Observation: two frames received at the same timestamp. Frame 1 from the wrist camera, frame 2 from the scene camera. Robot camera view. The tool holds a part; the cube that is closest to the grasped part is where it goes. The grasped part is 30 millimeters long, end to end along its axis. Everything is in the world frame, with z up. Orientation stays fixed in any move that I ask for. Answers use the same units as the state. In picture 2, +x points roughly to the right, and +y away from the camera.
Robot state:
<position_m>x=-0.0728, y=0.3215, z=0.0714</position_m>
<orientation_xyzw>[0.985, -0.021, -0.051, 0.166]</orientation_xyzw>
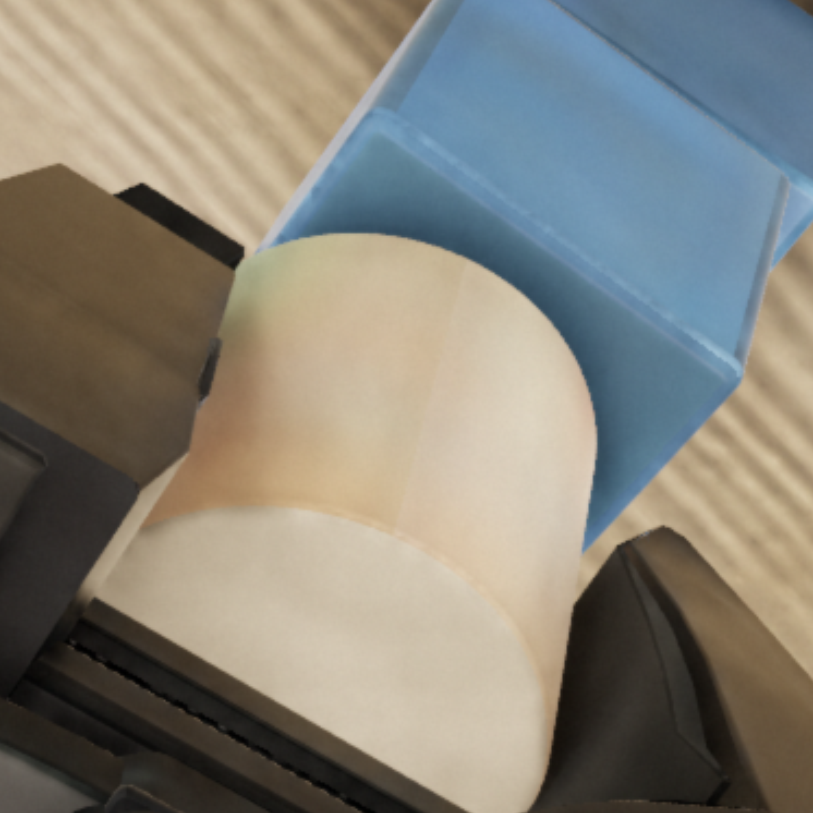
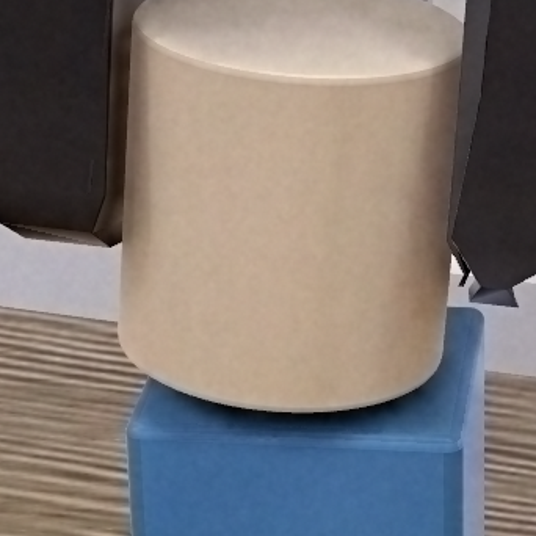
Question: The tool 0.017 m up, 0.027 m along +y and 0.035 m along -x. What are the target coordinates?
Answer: x=-0.1078, y=0.3485, z=0.0884
